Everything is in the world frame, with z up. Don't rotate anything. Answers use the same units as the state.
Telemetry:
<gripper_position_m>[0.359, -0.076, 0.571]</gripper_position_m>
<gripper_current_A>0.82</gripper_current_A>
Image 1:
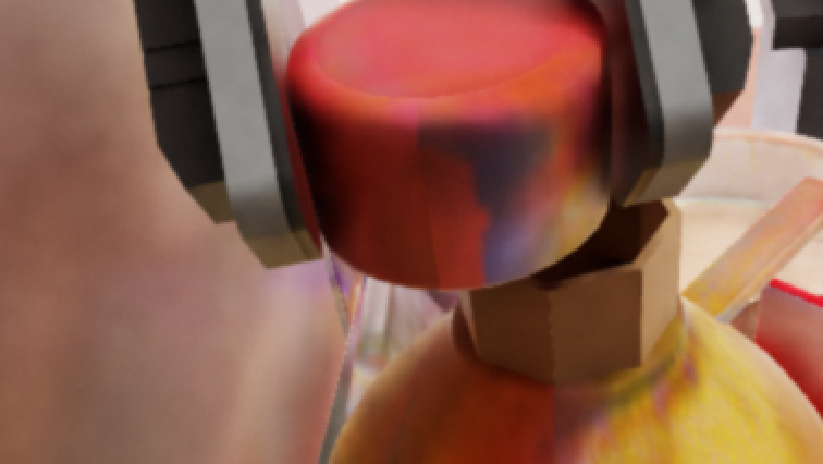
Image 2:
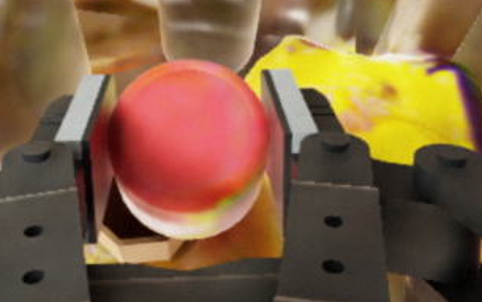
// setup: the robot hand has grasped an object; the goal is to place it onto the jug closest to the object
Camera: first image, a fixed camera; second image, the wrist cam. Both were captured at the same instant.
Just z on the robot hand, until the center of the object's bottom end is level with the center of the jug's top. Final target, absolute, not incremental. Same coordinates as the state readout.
[0.359, -0.076, 0.565]
